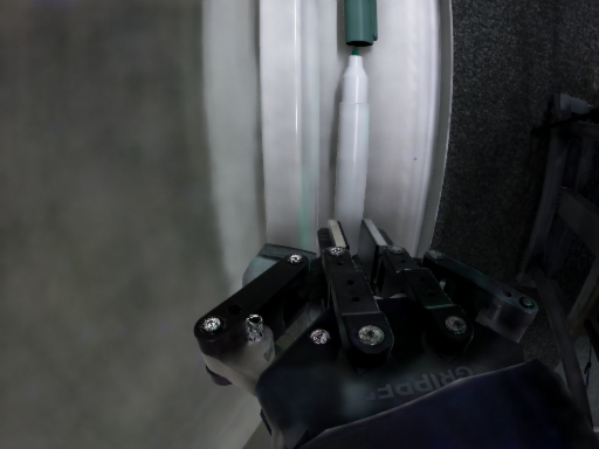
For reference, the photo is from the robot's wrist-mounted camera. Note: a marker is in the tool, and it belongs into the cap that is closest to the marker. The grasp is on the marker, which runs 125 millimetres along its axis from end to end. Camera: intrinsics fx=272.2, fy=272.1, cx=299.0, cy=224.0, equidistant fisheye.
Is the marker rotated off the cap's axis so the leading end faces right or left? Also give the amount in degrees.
right, 1 deg

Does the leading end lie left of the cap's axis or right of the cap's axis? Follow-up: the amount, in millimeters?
left, 1.9 mm

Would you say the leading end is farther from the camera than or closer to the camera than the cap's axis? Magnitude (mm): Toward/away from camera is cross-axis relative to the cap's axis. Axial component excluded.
Unclear from this view: probably between 6.0 mm closer and 7.0 mm farther. A closer look or another angle would help.

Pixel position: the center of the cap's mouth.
[358, 43]

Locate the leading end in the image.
[355, 49]

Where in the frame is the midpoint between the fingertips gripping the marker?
[347, 234]

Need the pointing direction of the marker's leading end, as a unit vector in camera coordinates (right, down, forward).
[0.00, -0.91, -0.41]

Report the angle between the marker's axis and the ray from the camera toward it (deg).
77 deg

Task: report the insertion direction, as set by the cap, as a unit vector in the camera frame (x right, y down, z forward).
[-0.01, -0.91, -0.42]

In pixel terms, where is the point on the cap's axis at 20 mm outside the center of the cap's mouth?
[359, 79]

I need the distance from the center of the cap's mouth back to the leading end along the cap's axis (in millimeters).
3.6 mm

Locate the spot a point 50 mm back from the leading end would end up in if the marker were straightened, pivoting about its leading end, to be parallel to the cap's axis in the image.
[354, 139]

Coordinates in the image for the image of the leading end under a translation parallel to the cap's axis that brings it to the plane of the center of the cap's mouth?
[355, 43]
